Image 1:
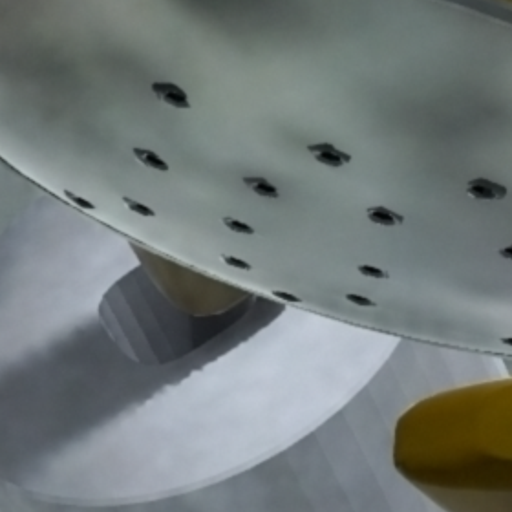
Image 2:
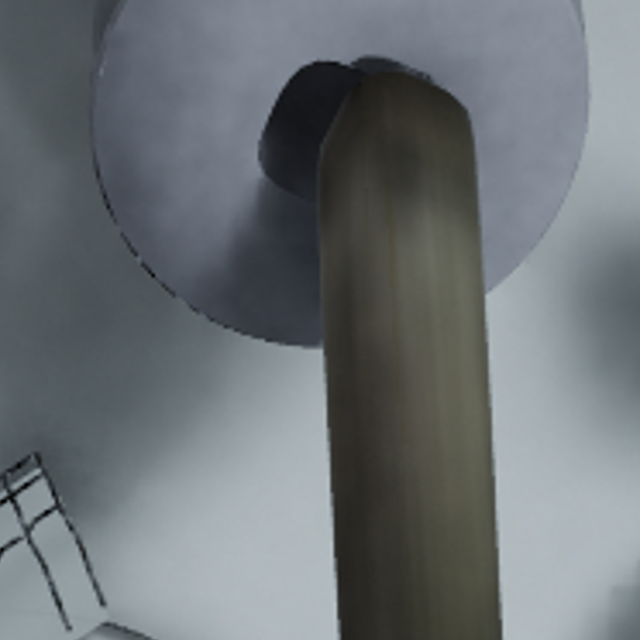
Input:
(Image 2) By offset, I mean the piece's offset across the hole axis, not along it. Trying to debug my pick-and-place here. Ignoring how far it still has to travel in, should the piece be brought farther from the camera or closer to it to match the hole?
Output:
Farther
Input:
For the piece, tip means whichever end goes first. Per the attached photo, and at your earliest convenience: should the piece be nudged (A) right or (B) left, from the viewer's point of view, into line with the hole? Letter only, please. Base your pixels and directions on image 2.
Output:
B
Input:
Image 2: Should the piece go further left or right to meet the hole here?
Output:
left
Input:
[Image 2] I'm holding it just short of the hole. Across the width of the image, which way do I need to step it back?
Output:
To the left.
